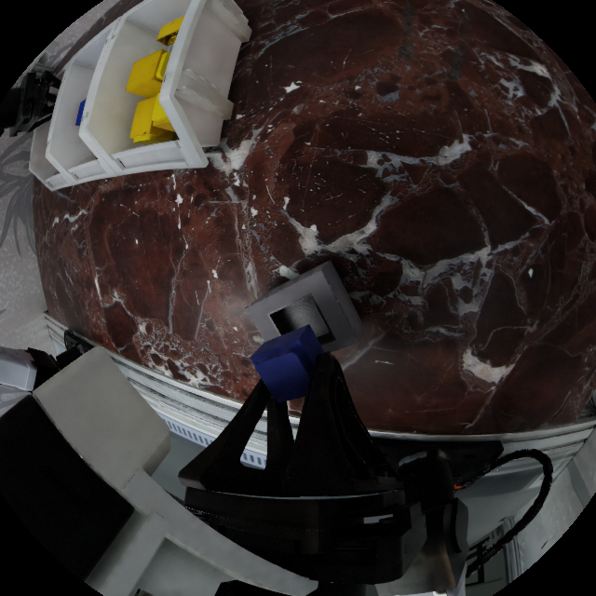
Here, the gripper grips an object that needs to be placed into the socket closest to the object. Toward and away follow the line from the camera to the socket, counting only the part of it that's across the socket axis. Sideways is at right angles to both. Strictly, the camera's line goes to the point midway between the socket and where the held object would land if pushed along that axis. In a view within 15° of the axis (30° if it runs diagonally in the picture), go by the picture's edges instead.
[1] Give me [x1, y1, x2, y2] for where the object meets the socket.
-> [250, 260, 380, 390]
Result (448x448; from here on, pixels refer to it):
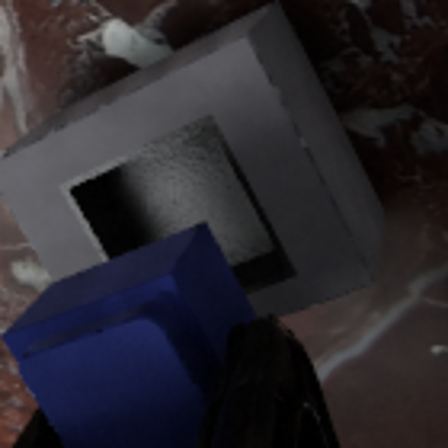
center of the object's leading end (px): (168, 332)
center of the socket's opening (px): (175, 230)
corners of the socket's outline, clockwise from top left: (67, 188), (208, 123), (287, 271), (147, 323)
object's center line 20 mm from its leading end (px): (130, 396)
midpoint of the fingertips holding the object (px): (176, 377)
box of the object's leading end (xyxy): [50, 220, 292, 427]
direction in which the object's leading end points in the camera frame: [0.29, -0.28, 0.91]
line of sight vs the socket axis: 30°
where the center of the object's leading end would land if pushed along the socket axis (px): (207, 260)

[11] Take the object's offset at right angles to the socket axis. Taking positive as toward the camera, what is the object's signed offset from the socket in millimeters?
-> -2.5 mm

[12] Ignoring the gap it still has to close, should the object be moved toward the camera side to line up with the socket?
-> Yes

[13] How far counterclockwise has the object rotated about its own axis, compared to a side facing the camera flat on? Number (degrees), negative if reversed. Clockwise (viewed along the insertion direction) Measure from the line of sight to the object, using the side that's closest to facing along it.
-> -35

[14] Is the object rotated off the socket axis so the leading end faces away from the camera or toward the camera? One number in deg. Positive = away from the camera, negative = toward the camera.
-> 1

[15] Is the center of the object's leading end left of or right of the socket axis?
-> right
